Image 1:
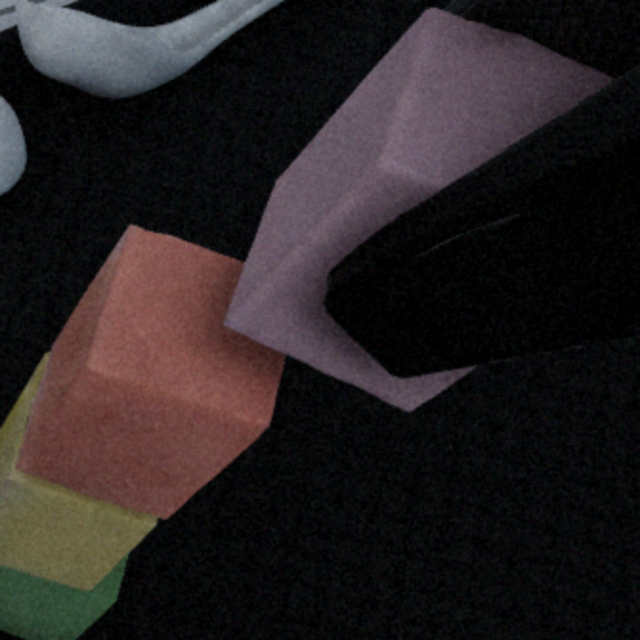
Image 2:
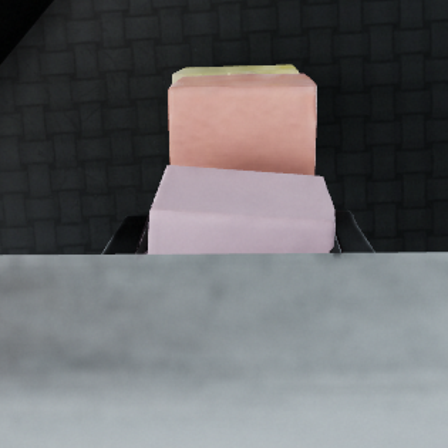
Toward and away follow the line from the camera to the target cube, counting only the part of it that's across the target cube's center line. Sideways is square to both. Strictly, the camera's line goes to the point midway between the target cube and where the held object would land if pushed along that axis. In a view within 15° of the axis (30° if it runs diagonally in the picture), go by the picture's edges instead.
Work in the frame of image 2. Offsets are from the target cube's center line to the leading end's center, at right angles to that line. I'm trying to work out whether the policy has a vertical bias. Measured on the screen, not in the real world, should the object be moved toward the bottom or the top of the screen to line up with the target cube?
Top

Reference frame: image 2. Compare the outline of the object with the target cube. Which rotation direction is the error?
Clockwise

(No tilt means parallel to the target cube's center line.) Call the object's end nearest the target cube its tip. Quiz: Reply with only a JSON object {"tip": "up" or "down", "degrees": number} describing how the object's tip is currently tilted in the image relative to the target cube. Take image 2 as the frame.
{"tip": "up", "degrees": 4}
